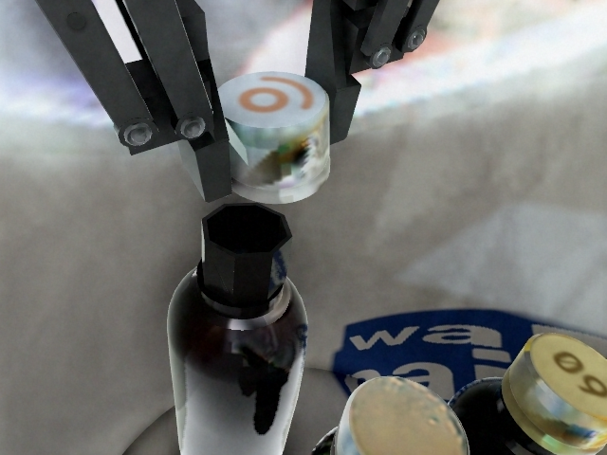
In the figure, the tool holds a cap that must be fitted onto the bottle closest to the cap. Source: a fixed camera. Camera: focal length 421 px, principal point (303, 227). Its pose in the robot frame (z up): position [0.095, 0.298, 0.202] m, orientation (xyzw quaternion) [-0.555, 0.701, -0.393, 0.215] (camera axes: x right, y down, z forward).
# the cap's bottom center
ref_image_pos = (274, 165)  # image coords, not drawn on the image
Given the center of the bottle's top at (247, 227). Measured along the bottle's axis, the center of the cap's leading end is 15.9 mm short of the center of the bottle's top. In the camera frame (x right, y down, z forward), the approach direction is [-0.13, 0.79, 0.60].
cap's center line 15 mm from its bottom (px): (271, 119)
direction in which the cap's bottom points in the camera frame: [-0.01, 0.69, 0.72]
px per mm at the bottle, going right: 3.5
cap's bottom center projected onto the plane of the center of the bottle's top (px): (269, 211)
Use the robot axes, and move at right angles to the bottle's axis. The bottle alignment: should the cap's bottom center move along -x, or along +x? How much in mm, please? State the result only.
6.8 mm -x
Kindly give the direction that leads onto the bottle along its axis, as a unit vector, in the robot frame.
[0.00, 0.00, -1.00]
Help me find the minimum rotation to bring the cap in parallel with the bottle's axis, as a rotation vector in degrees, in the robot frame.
[10, 6, 0]
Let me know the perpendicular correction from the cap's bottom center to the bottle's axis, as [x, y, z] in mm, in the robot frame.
[-6.8, 8.2, 0.0]
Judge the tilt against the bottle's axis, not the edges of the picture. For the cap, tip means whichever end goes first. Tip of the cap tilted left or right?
Right
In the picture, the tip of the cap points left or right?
right
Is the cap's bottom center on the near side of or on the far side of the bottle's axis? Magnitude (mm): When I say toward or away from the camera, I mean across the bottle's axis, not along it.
8.7 mm to the far side
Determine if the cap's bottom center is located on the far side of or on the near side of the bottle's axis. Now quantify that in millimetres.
8.7 mm to the far side
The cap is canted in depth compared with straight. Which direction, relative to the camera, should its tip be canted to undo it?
Toward the camera
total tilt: 12 degrees
